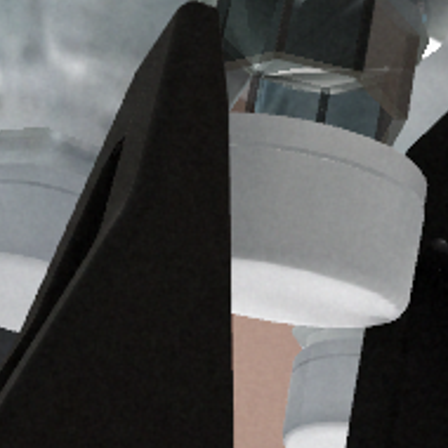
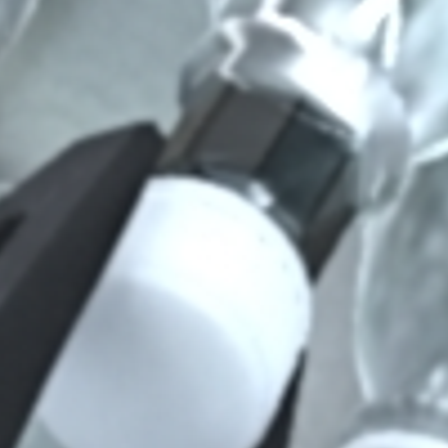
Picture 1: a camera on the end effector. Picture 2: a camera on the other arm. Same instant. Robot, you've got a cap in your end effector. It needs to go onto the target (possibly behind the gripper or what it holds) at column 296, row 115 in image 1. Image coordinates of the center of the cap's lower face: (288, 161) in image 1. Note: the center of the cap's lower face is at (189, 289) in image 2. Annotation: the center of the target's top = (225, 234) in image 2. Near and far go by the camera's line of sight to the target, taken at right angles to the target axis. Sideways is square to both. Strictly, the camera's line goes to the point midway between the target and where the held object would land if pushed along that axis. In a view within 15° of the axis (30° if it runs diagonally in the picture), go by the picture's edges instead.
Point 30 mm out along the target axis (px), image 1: (247, 374)
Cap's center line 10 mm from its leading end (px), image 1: (271, 253)
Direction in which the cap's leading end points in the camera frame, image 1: [0.20, -0.94, 0.26]
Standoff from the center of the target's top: 6.6 mm
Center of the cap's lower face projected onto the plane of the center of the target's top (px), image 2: (218, 240)
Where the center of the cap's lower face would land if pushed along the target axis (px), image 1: (298, 107)

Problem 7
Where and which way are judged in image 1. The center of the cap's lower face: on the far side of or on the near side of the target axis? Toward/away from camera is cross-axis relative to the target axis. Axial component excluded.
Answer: Near side

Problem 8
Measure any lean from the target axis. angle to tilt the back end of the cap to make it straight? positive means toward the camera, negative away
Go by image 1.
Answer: +12°

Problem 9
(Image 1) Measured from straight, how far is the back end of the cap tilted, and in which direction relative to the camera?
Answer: 12°, away from the camera

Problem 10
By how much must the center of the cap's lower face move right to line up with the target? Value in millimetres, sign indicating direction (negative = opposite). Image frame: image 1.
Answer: -0.1
